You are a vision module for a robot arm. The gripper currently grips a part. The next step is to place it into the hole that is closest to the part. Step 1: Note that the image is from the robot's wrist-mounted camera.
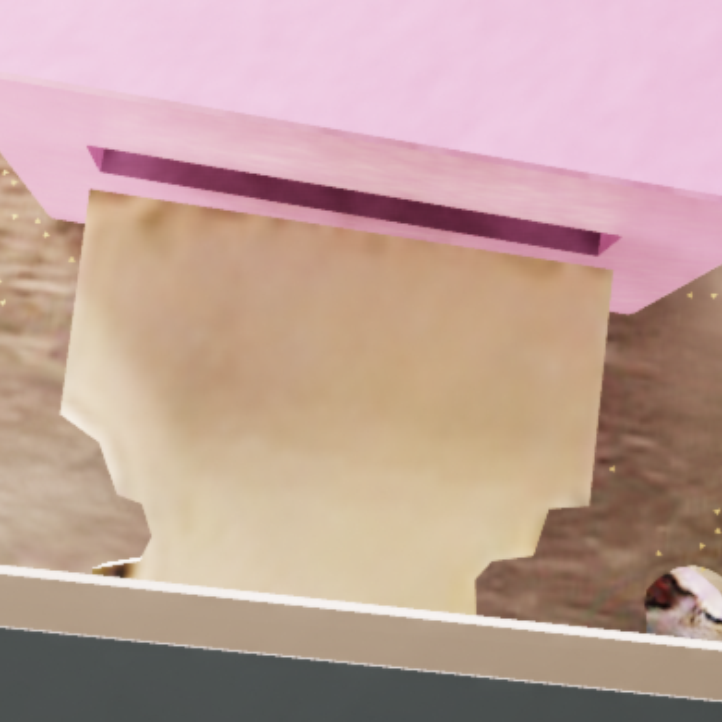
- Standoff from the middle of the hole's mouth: 5.1 mm

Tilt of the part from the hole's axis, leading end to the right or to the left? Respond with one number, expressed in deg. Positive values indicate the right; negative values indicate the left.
-1

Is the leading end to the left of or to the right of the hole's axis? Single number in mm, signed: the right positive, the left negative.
0.4
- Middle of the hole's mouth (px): (353, 203)
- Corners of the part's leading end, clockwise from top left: (90, 185), (613, 267), (592, 283), (100, 206)
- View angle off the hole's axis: 78°
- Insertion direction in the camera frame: [0.15, -0.98, 0.14]

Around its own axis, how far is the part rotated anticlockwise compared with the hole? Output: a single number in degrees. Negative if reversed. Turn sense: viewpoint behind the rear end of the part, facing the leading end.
0
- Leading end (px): (351, 236)
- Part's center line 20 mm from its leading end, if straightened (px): (326, 393)
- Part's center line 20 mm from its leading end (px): (328, 394)
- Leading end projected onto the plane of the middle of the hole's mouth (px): (358, 197)
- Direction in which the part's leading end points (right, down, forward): [0.14, -0.98, 0.16]

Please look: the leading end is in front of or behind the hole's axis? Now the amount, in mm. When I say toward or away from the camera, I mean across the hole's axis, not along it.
In front, 4.1 mm

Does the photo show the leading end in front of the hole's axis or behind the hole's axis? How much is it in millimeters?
In front, 4.1 mm
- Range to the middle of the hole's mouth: 19.2 cm
